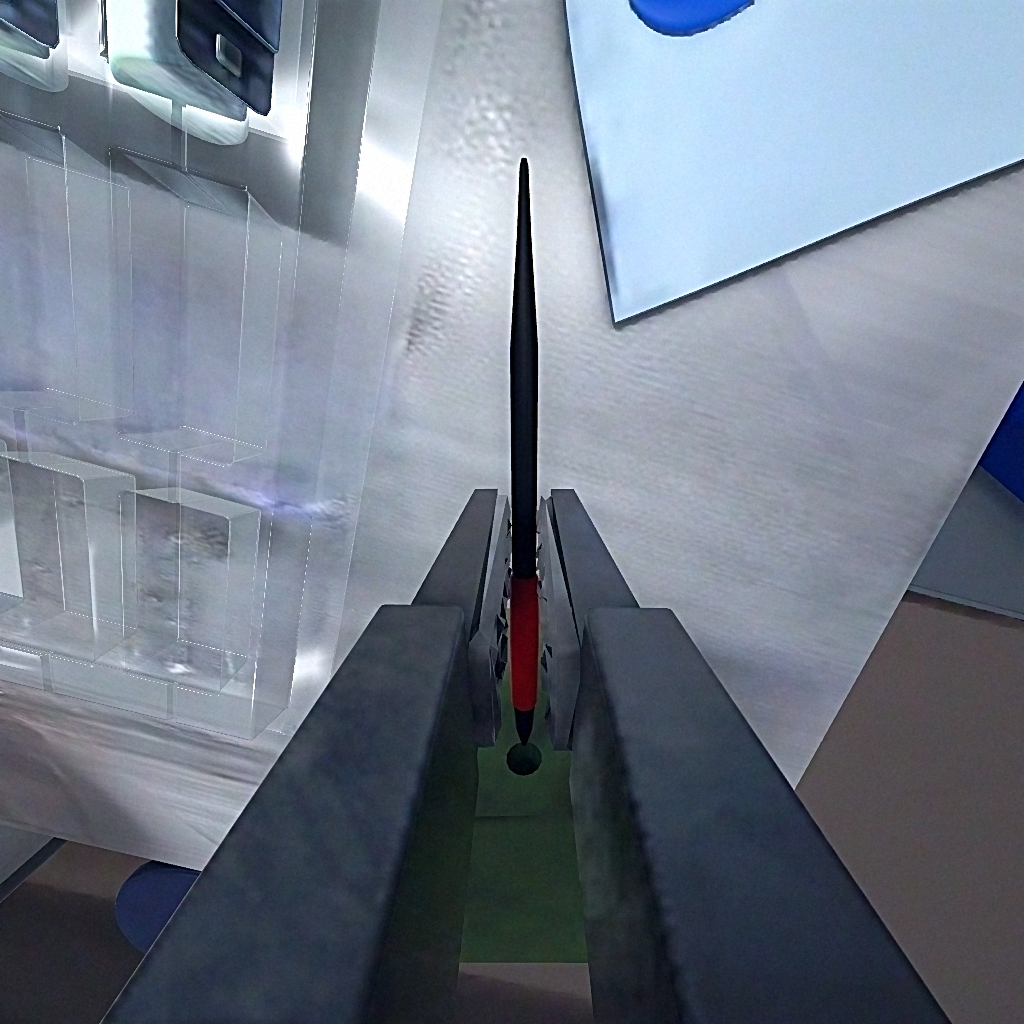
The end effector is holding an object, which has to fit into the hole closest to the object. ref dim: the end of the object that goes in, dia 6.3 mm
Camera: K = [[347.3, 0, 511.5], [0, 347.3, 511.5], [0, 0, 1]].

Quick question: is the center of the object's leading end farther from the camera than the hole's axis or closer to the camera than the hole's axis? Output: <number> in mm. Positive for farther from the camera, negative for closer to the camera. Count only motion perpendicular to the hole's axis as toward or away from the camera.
2.2

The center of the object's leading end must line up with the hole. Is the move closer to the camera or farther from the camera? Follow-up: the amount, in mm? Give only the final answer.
closer, 2.2 mm

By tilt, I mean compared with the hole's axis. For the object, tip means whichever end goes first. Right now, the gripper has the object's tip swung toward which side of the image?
Left
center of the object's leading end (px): (524, 743)
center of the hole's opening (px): (524, 757)
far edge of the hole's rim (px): (522, 741)
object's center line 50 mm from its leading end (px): (524, 546)
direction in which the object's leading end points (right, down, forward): [0.01, 0.96, 0.26]
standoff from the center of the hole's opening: 1.6 mm
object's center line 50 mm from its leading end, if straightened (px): (505, 547)
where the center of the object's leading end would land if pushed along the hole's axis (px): (524, 749)
